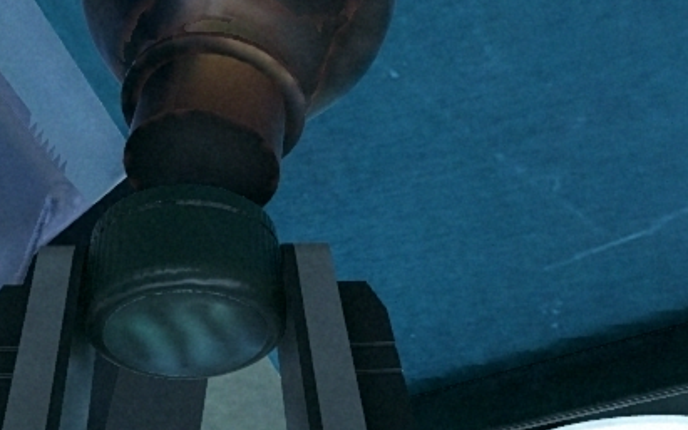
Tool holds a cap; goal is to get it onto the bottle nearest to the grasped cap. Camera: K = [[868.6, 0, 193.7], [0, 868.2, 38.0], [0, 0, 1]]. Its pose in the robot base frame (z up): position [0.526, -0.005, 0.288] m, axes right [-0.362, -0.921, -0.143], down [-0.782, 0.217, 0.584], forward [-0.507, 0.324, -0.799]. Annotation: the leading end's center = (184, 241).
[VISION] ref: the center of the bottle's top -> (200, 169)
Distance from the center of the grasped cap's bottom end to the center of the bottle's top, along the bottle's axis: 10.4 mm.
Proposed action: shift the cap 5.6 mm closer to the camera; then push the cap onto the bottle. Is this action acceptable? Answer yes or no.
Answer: No. Tilt the cap's back end 9.7° left and 4.5° closer to the camera, pivoting on its leading end. Then make that move, and guide it straight on.

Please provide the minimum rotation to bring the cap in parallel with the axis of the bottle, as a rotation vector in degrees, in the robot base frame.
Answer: [-6, 9, 0]

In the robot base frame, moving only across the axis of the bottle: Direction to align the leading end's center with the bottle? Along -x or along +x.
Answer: +x

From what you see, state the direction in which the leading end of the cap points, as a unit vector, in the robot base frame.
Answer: [0.15, 0.11, -0.98]

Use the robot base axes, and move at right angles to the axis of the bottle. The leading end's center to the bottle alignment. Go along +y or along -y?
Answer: -y

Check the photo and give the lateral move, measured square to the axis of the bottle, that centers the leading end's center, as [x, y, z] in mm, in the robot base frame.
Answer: [4.7, -2.9, 0.0]

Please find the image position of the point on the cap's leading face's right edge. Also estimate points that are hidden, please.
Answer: (276, 247)

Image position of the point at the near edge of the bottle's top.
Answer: (212, 110)

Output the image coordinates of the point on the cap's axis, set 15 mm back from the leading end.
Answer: (185, 331)

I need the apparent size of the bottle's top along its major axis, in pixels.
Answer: 159 px

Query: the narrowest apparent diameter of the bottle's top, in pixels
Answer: 112 px

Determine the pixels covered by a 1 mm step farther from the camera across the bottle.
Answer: 4.5

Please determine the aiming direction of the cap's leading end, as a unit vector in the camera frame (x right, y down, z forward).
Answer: [-0.01, -0.67, 0.74]

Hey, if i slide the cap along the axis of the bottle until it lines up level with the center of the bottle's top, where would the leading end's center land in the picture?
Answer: (194, 192)
